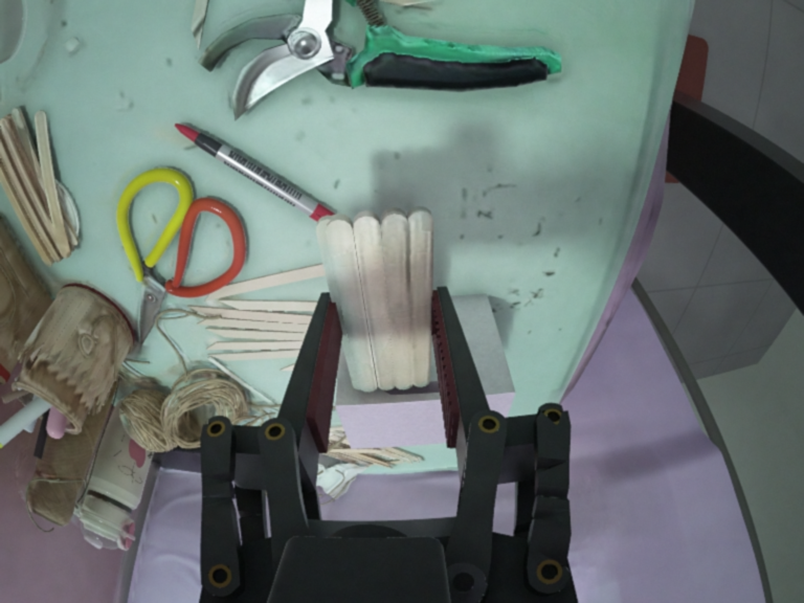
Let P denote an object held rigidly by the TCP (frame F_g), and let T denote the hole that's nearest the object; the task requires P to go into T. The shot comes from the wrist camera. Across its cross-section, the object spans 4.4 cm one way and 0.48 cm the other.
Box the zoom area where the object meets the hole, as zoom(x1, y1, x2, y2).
zoom(230, 130, 510, 410)
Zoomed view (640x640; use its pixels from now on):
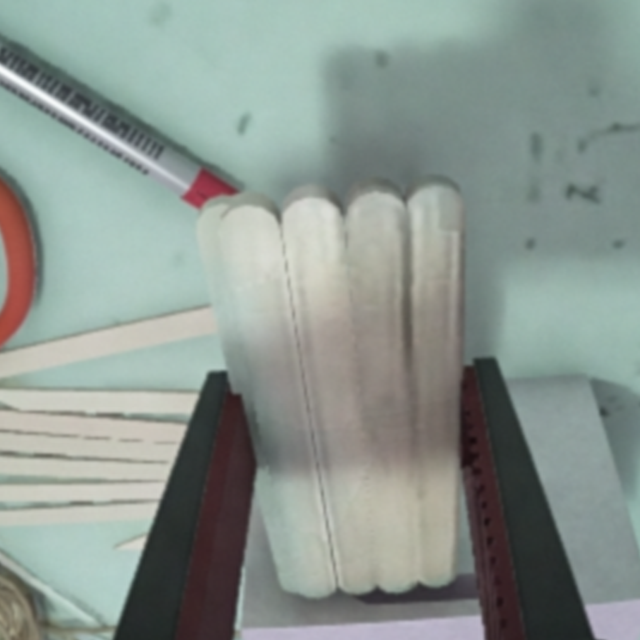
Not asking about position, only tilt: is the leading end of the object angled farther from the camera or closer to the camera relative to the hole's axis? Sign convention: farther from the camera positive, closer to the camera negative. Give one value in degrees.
1
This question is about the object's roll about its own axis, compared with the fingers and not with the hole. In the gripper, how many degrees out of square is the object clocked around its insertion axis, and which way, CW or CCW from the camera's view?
3° CCW
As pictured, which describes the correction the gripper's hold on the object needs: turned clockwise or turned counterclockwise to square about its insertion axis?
It needs to be turned clockwise.
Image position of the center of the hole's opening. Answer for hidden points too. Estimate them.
(445,588)
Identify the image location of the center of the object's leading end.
(370,587)
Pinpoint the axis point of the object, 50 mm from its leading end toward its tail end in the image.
(356,458)
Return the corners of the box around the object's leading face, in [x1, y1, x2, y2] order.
[290, 572, 449, 598]
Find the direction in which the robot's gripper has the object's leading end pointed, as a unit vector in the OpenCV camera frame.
[0.04, 0.71, 0.70]
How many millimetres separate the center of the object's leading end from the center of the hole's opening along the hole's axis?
1.5 mm
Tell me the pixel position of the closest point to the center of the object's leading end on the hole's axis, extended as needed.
(445,584)
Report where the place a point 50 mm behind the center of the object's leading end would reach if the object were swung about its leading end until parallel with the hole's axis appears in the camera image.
(354,454)
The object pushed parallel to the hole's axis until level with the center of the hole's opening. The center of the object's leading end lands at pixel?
(370,590)
